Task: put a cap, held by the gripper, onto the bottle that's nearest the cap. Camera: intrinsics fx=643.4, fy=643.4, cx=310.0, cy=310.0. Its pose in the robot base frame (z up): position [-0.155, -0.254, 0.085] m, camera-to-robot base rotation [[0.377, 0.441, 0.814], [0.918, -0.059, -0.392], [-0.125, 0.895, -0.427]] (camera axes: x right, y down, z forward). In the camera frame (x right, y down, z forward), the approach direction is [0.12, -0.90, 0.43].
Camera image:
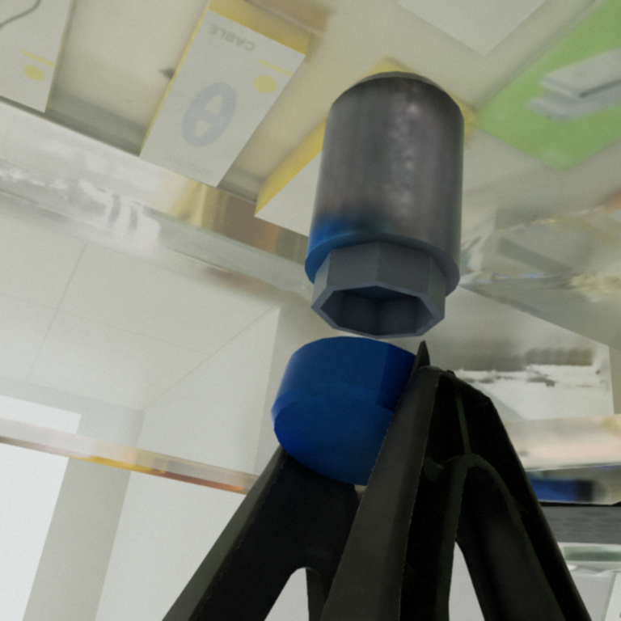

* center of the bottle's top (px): [376, 313]
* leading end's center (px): [365, 391]
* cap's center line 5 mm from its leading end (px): [359, 417]
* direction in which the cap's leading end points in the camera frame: [0.24, -0.72, 0.64]
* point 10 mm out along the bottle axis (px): [370, 373]
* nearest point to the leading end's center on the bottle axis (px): [370, 381]
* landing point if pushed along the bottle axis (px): [371, 325]

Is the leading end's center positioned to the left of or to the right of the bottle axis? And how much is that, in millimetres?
0.6 mm left

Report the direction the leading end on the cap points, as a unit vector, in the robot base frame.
[0.30, 0.01, -0.95]

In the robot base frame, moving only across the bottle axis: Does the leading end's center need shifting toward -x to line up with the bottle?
yes

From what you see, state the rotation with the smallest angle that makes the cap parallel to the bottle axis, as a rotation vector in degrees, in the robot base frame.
[-1, 17, 0]

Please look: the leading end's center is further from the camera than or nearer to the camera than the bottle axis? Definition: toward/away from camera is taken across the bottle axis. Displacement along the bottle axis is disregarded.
further

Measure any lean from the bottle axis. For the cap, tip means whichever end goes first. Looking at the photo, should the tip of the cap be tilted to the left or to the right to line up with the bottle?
To the left.

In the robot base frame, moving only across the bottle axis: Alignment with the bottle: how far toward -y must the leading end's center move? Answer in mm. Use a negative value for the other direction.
-2.2

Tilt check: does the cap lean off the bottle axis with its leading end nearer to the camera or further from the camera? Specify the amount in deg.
16° further

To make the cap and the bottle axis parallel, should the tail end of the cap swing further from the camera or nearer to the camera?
further
